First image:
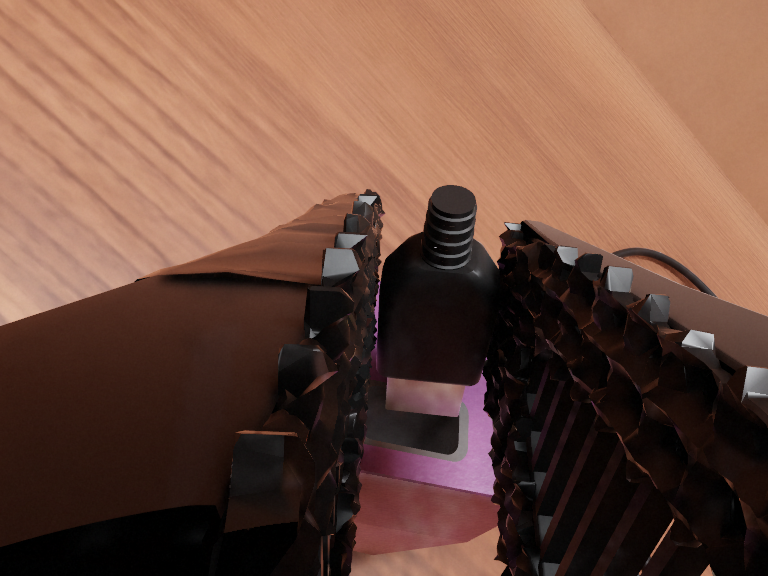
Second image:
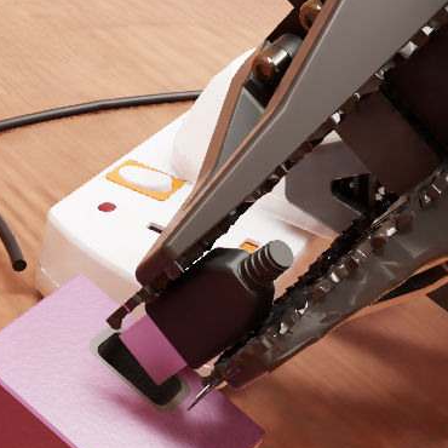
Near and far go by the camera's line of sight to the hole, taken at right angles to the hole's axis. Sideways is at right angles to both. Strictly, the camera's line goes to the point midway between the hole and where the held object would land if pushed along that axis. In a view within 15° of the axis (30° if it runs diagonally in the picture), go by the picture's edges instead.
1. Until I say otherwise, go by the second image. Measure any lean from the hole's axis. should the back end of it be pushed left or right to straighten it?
left
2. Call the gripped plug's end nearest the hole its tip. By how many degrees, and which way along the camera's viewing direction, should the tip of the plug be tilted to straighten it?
9° toward the camera
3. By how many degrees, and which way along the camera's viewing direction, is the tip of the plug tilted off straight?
9° away from the camera
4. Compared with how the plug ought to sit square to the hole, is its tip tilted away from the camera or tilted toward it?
Away from the camera
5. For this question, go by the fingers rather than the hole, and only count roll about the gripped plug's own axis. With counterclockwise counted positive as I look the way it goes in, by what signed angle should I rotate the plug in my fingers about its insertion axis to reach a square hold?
2°
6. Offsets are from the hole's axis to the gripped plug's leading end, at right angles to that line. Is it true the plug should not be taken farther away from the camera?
No
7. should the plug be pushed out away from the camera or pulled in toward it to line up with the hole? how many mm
pushed out away from the camera, 1 mm
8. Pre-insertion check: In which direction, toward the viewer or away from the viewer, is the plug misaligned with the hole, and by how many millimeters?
Toward the viewer, 1 mm
